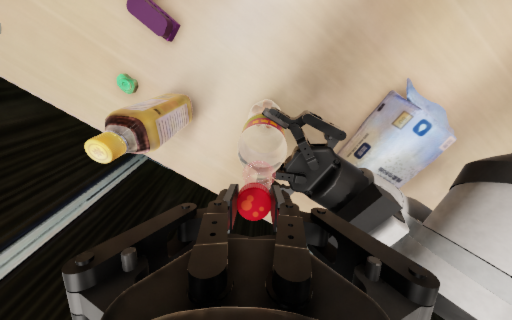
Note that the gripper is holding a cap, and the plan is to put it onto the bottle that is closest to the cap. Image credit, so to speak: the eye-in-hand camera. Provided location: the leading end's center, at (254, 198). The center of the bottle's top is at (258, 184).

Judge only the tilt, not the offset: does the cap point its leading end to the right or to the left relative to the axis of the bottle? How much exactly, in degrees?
2° left
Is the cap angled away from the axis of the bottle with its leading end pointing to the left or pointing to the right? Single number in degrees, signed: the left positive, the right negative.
2
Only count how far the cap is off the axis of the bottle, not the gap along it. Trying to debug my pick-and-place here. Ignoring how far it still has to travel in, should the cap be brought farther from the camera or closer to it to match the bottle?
Closer
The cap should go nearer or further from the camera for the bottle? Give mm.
Nearer, 9 mm.
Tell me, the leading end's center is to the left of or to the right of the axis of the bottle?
Left
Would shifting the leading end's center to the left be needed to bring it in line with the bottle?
No
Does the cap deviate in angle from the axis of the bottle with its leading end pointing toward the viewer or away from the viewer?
Away
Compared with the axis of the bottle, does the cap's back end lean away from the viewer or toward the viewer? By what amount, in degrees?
22° toward
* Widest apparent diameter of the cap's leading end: 33 px
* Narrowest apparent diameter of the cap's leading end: 31 px
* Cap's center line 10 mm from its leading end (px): (254, 202)
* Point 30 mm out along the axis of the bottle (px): (256, 208)
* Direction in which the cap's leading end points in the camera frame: [-0.01, -0.14, 0.99]
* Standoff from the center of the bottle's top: 9 mm
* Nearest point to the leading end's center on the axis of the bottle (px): (257, 190)
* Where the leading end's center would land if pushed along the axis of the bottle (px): (254, 191)
